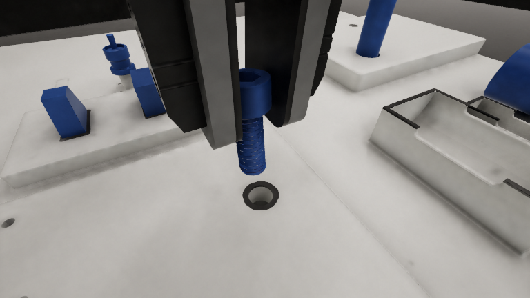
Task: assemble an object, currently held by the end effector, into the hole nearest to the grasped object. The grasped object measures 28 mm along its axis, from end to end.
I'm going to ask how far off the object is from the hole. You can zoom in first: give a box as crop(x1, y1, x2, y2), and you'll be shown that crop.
crop(140, 50, 300, 210)
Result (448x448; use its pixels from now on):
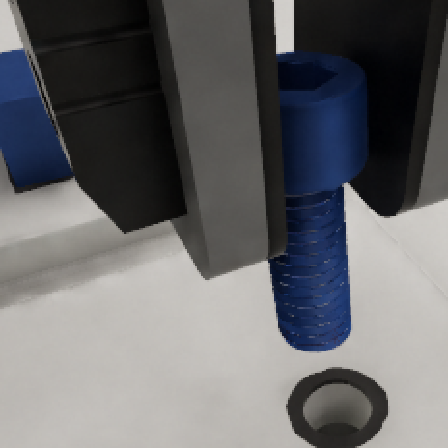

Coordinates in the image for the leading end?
(315, 327)

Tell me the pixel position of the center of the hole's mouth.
(337, 406)

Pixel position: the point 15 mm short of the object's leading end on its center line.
(305, 211)

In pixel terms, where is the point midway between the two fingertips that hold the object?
(290, 120)

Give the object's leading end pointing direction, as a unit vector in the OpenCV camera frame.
[0.03, 0.79, 0.61]

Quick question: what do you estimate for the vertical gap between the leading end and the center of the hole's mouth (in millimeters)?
15.5

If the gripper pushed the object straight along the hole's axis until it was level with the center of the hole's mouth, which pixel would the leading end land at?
(318, 408)

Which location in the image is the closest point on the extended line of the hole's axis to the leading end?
(337, 325)

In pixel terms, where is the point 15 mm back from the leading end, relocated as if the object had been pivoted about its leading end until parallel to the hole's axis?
(310, 220)

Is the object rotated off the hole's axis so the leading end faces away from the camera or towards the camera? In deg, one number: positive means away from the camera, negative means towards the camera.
-6

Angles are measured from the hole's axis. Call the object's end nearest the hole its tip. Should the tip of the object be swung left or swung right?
It should be swung left.
